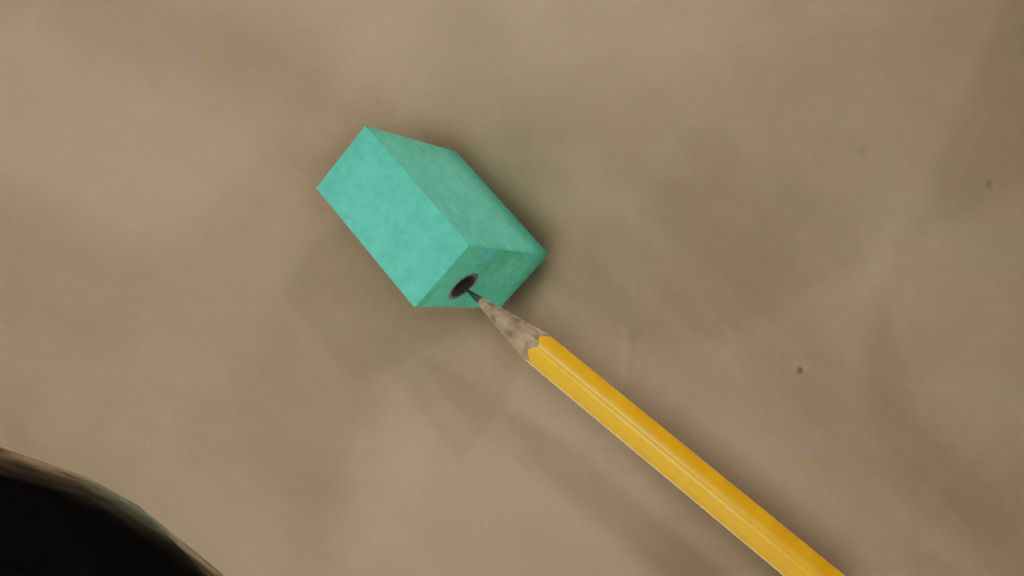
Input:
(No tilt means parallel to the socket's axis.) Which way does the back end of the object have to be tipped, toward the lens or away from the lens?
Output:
Away from the lens
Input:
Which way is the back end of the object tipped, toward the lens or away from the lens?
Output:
Toward the lens
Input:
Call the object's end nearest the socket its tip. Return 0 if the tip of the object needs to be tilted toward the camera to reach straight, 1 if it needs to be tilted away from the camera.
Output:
0
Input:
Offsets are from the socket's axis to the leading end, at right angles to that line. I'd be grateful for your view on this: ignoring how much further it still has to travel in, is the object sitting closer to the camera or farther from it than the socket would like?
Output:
closer
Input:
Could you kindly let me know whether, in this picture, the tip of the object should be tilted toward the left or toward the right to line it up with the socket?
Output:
The tip should be tilted toward the right.
